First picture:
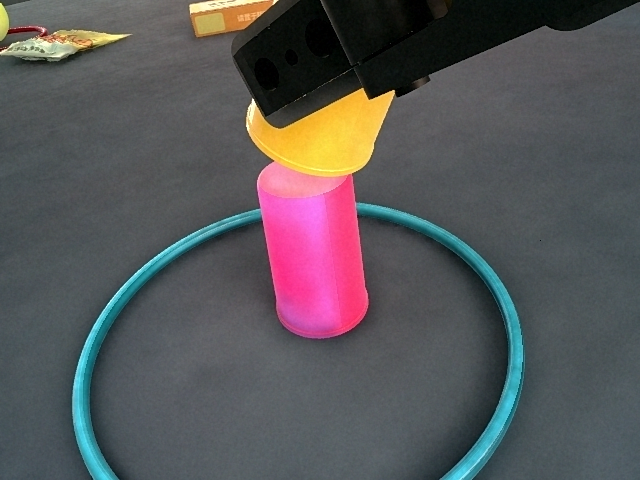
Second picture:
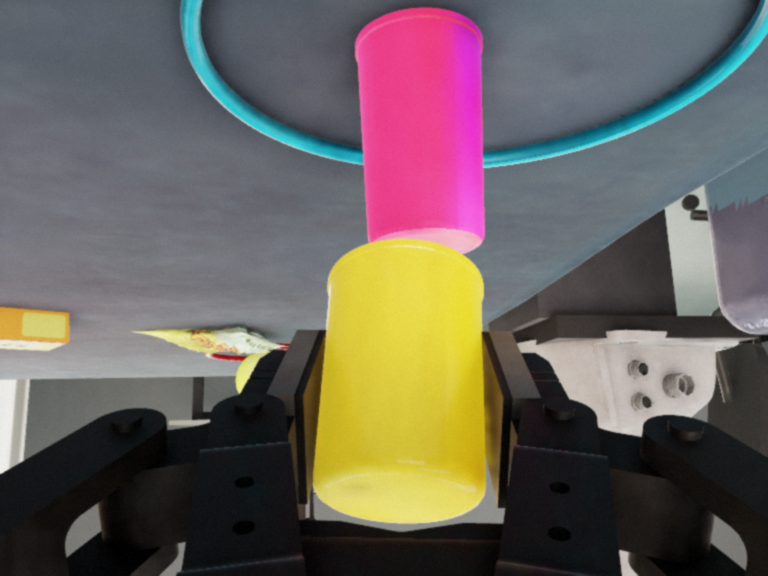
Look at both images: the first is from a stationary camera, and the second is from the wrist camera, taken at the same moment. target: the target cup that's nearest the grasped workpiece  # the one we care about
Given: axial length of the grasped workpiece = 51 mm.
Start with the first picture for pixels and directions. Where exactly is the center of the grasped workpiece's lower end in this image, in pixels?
[310, 132]

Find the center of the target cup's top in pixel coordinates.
[303, 171]

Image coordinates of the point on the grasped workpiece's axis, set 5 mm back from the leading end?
[315, 118]

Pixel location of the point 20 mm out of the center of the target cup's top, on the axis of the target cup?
[293, 106]

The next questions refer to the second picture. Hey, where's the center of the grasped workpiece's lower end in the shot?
[405, 288]

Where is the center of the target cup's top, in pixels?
[426, 247]

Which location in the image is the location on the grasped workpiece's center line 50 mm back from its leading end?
[398, 492]

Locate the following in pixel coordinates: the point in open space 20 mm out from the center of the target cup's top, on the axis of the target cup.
[429, 328]

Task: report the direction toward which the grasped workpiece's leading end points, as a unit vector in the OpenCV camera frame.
[0.05, -0.81, 0.59]

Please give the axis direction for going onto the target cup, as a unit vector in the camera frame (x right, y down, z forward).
[-0.03, -0.98, 0.21]

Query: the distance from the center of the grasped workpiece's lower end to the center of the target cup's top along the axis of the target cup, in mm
10.0 mm

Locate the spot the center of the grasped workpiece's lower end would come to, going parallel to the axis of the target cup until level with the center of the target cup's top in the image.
[404, 247]

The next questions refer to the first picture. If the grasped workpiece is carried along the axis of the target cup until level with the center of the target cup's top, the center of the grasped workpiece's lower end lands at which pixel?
[314, 163]

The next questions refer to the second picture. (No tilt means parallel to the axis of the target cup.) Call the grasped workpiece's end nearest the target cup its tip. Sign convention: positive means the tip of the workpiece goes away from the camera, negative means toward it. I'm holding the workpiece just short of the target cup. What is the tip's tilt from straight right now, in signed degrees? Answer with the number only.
24.1

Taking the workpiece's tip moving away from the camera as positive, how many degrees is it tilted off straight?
24.1°

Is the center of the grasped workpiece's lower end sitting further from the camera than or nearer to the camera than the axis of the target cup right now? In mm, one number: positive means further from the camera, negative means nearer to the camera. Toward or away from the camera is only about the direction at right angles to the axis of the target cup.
-0.3

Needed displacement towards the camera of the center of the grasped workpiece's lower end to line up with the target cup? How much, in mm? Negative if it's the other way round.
-0.3

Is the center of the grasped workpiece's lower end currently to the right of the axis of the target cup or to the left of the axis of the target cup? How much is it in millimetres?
Left, 5.5 mm

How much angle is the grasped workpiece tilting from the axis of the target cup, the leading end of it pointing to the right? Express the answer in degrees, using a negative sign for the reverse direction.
2.7

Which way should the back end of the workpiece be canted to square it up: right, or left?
It should be canted right.

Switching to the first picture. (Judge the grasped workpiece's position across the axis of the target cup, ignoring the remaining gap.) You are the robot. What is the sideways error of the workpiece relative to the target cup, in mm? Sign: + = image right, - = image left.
+3.7 mm

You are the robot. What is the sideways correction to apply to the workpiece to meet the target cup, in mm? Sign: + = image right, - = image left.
-3.7 mm

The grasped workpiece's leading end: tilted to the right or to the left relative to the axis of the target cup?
Left
